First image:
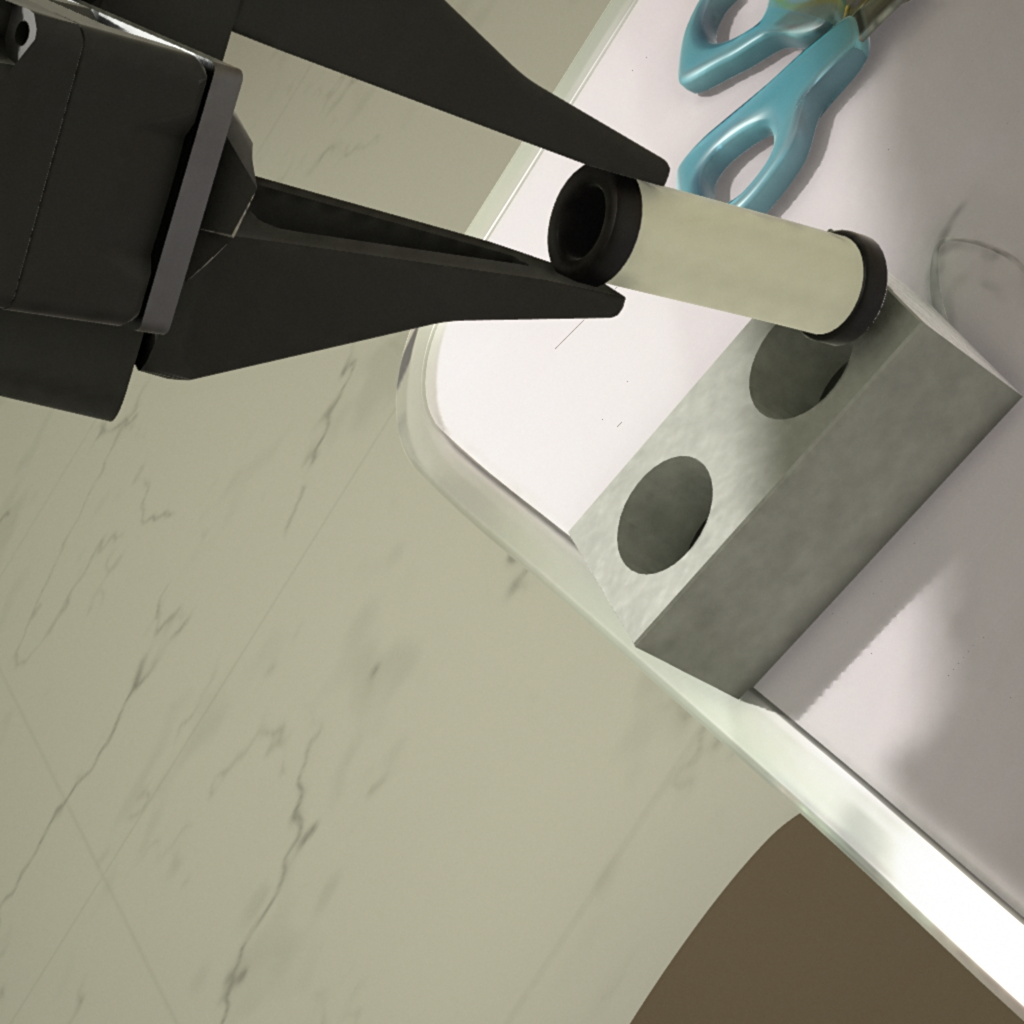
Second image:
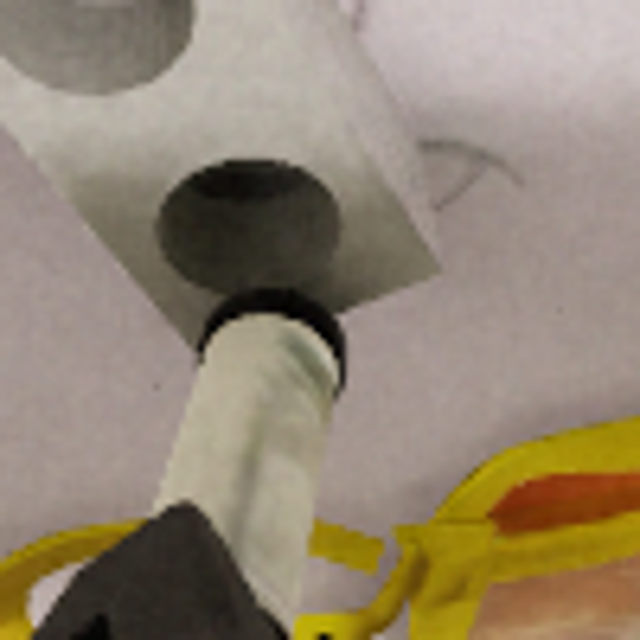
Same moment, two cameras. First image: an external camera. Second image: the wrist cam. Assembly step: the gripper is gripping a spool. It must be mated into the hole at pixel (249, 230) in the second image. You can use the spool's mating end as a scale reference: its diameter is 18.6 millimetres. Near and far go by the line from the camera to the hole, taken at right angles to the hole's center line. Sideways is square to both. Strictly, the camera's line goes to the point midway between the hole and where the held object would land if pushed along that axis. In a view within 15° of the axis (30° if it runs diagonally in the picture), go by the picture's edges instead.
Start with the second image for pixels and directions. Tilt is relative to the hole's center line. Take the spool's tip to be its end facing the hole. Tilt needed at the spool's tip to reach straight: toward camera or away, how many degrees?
Toward, 11.2°
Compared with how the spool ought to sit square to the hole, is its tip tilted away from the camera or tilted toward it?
Away from the camera
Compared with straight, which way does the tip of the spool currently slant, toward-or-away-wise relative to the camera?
Away from the camera
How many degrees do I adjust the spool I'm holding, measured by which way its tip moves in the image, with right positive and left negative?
-9.7°
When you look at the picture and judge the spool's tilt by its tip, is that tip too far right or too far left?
The tip is too far right.
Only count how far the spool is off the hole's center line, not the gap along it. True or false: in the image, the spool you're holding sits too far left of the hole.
False
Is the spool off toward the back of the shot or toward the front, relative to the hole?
Toward the back
